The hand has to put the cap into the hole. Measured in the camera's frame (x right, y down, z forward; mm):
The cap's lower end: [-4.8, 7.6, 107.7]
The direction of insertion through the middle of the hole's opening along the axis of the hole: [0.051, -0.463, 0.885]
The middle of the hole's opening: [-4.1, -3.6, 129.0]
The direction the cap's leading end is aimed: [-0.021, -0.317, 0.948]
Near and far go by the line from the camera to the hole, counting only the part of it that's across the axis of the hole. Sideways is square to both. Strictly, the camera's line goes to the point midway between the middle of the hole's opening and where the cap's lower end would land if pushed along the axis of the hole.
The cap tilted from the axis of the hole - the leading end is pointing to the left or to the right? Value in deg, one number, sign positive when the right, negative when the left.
-3

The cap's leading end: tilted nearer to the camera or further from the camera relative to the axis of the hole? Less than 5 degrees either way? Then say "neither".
Further

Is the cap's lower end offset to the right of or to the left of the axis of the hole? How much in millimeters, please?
Right, 1 mm
